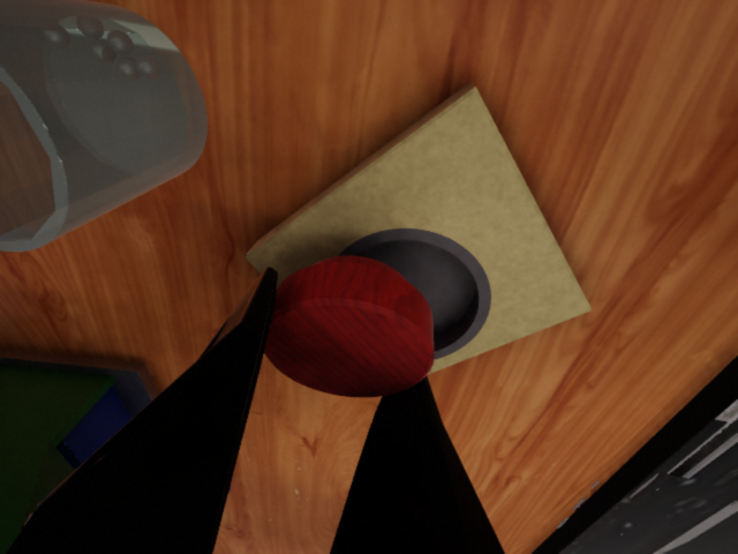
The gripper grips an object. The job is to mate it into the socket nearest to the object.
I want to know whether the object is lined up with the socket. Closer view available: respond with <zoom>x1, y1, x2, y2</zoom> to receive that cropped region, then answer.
<zoom>190, 60, 600, 470</zoom>
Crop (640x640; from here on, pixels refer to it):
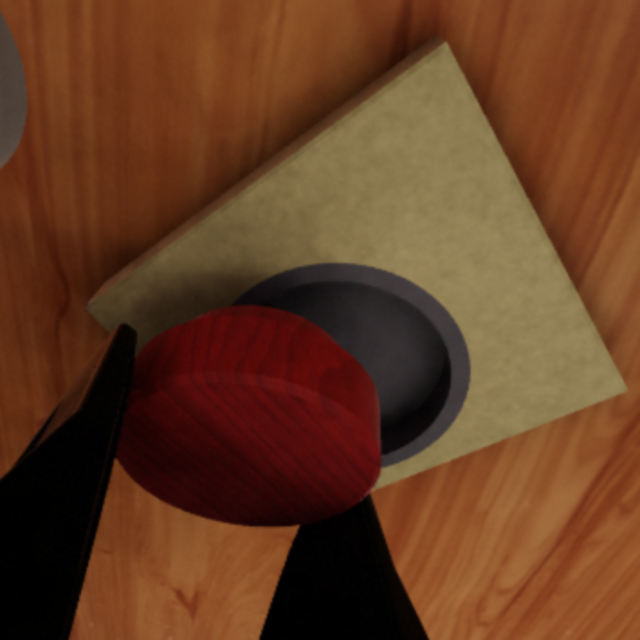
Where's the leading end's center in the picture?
(258, 371)
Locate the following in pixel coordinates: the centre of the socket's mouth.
(335, 381)
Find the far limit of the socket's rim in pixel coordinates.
(320, 460)
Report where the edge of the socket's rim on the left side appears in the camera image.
(224, 365)
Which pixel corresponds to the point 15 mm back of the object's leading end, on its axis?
(250, 418)
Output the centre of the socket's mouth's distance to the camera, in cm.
15.2 cm
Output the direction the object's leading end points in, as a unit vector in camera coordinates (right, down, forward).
[0.10, -0.71, 0.70]
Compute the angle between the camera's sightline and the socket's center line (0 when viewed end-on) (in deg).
37
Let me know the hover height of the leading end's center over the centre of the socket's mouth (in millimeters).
11.4
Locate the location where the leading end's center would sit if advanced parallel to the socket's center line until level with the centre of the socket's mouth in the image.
(264, 346)
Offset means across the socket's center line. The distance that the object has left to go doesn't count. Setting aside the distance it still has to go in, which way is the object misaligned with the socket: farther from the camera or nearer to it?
Nearer
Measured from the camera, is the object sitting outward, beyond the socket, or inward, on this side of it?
Inward
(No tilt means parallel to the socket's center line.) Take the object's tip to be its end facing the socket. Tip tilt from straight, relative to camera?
12° toward the camera.
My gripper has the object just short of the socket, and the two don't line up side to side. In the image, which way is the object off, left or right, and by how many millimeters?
Left, 20.5 mm
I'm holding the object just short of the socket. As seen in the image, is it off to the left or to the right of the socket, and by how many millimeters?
To the left, 20.5 mm
